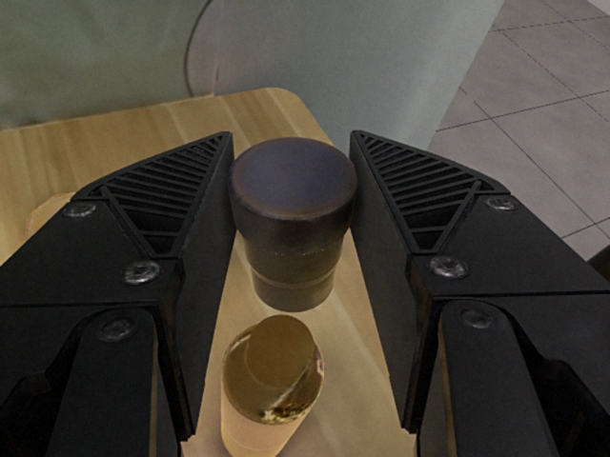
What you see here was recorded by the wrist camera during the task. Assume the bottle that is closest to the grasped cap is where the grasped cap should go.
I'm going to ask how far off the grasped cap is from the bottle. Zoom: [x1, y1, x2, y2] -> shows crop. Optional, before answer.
[130, 147, 440, 457]
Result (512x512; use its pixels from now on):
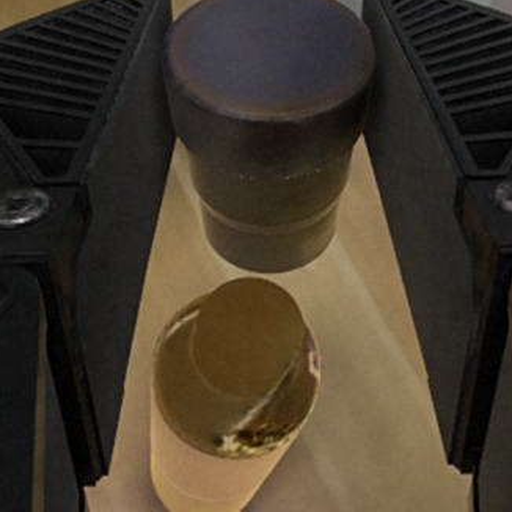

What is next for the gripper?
Swing the grasped cap's top 10° to the right and 5° nearer to the camera, pivoting on its lower end. Shift the grasped cap 3.0 mm to the right and 9.8 mm nearer to the camera. Then slide it straight on.

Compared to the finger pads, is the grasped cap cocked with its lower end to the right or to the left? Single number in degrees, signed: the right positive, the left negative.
+1
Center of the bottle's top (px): [250, 327]
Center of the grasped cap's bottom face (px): [269, 217]
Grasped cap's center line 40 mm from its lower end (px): [266, 66]
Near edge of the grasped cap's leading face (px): [250, 273]
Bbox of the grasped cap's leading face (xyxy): [203, 167, 336, 274]
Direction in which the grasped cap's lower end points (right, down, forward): [-0.01, 0.68, 0.73]
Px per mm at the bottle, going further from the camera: 4.2
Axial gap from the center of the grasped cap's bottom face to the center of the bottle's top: 33.3 mm
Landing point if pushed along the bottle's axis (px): [250, 285]
